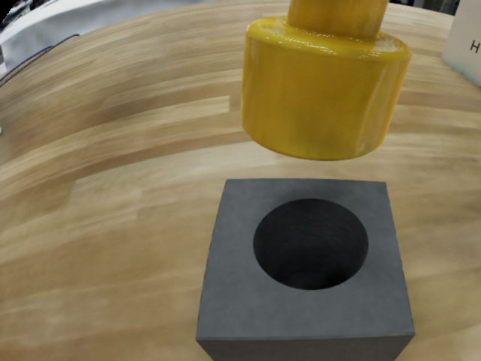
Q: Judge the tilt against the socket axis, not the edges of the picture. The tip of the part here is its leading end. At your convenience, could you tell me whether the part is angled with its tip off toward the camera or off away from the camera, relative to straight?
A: Toward
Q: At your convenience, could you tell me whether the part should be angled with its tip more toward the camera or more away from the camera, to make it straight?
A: Away
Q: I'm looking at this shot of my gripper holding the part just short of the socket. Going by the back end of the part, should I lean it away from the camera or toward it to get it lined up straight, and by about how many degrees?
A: Toward the camera, 3.7°
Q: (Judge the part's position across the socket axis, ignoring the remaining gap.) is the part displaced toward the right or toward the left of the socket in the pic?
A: toward the left
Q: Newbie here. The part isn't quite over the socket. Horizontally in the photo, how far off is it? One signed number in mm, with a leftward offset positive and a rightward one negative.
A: +1 mm
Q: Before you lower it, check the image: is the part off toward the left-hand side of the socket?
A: Yes
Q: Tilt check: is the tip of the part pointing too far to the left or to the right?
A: left
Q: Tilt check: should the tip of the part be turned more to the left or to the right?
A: right
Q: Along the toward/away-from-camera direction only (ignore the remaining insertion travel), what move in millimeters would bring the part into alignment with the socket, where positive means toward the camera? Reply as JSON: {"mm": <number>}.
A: {"mm": 6}
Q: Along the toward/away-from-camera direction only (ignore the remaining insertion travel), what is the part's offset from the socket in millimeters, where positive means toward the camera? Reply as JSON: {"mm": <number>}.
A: {"mm": -6}
